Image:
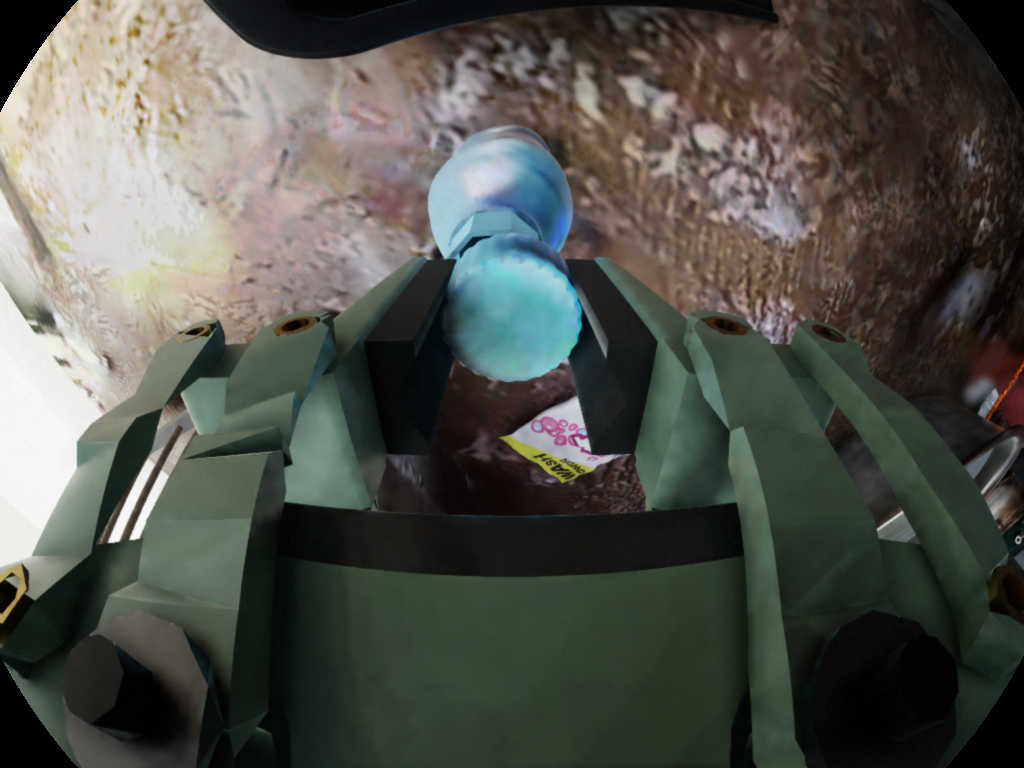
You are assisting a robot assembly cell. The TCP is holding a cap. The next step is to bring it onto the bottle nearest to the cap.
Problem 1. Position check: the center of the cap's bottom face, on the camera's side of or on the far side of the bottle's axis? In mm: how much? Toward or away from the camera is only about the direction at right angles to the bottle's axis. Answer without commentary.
2.9 mm to the far side
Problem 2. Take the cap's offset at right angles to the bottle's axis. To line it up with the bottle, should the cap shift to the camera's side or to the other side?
the camera's side
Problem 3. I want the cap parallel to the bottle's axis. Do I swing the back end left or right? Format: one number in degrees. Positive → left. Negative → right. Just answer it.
0
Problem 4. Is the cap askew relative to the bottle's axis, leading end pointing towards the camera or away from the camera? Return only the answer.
Away
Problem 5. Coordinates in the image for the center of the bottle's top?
[494, 274]
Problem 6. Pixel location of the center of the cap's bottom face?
[511, 291]
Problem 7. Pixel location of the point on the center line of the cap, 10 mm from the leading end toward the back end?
[511, 307]
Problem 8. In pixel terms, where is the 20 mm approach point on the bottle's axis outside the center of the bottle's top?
[491, 314]
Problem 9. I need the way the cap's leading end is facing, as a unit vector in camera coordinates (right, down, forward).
[0.00, -0.59, 0.81]
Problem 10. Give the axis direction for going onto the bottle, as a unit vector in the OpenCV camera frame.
[-0.01, -0.66, 0.75]
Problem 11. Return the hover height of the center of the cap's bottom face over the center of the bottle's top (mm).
3.5
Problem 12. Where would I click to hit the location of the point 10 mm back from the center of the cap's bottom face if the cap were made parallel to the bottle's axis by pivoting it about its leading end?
[511, 311]
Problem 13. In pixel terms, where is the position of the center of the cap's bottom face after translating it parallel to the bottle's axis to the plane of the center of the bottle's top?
[511, 285]
